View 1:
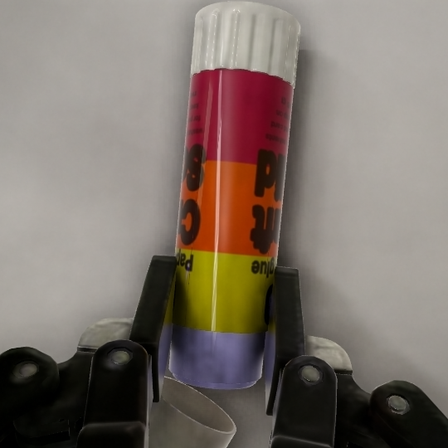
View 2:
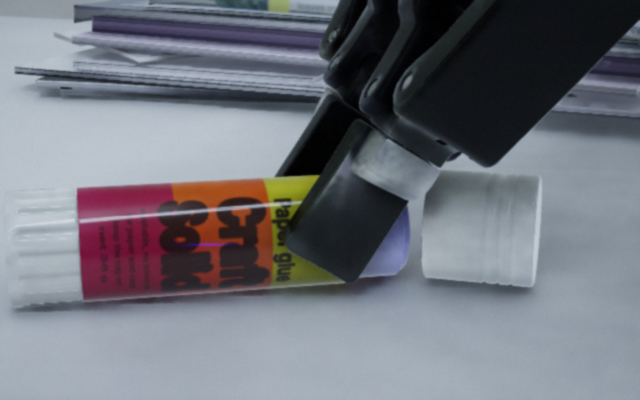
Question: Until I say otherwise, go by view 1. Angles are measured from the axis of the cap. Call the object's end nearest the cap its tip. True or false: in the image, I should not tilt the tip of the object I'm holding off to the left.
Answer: False
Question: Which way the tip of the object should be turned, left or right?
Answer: It should be turned to the left.
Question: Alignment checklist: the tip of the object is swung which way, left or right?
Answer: right
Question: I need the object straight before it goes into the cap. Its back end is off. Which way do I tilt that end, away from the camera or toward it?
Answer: Away from the camera.
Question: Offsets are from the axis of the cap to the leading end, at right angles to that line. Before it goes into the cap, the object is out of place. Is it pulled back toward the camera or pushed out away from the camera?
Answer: Pushed out
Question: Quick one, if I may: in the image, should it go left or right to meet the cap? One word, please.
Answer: left
